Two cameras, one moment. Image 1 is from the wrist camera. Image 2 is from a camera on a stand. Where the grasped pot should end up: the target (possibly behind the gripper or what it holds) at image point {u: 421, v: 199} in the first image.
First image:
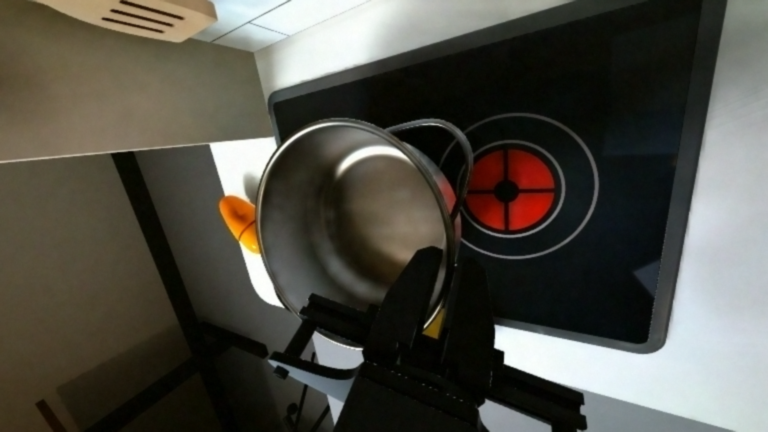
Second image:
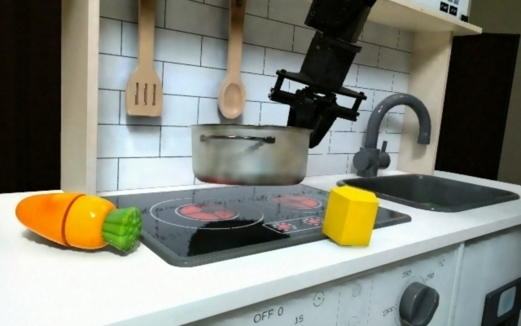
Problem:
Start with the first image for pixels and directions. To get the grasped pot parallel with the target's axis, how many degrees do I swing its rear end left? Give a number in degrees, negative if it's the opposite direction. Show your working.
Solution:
Leading end at x=382, y=221
50 mm back along its center line: x=338, y=240
If it were straight, that would be at x=336, y=252
The difference has a component of 2.3 px right
At about 1.58 px/mm, that's 2.3 / 1.58 = 1.5 mm
Its rear end leans asin(1.5 / 50) = 2° that way, so its leading end points left
So: +2
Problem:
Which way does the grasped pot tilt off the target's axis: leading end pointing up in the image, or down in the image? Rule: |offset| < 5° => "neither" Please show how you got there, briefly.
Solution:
Leading end at x=382, y=221
50 mm back along its center line: x=338, y=240
If it were straight, that would be at x=336, y=252
The difference has a component of 11.8 px up in the image
At about 1.71 px/mm, that's 11.8 / 1.71 = 6.9 mm
Its rear end leans asin(6.9 / 50) = 8° that way, so its leading end points down in the image
So: Down
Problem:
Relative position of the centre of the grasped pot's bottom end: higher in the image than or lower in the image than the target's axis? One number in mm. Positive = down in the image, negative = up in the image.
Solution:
+10.4
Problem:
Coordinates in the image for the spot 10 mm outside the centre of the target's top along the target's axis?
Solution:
x=416, y=203
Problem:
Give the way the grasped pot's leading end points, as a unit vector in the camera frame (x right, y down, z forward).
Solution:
[0.45, -0.18, 0.88]
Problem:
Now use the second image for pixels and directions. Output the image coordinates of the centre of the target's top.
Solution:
x=257, y=207
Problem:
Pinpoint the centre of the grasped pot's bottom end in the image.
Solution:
x=249, y=182
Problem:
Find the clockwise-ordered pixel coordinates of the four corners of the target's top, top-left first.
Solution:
x=99, y=198, x=293, y=182, x=406, y=215, x=182, y=258
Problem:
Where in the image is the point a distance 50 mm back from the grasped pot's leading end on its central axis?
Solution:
x=250, y=131
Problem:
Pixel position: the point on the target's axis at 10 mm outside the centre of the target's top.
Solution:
x=257, y=197
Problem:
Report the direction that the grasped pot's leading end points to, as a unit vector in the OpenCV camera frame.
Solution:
[-0.03, 1.00, 0.01]
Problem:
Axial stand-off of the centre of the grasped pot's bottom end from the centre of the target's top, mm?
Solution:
28.3 mm
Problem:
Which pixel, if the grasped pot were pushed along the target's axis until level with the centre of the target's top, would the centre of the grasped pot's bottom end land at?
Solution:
x=247, y=210
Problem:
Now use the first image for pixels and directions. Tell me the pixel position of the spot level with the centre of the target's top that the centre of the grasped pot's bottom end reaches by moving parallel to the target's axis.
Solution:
x=400, y=209
